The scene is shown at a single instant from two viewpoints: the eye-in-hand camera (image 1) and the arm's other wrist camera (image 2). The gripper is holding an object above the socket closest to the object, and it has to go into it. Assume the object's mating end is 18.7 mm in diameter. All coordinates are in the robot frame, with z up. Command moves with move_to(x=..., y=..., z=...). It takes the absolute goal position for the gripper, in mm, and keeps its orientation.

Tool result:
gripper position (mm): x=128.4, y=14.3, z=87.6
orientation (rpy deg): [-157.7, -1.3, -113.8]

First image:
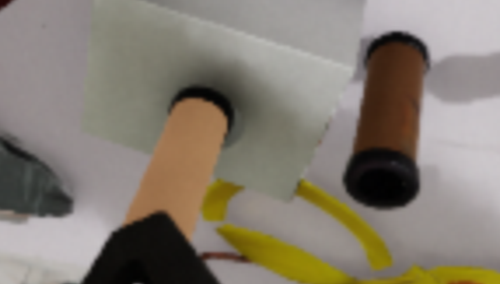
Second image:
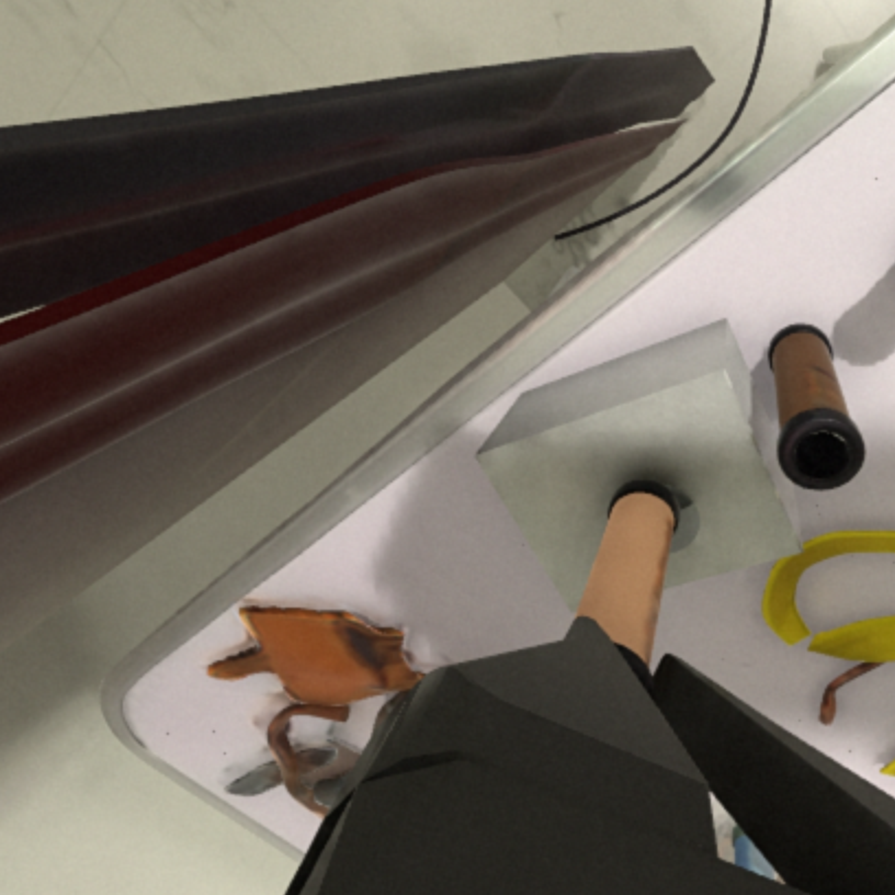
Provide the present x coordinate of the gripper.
128.4
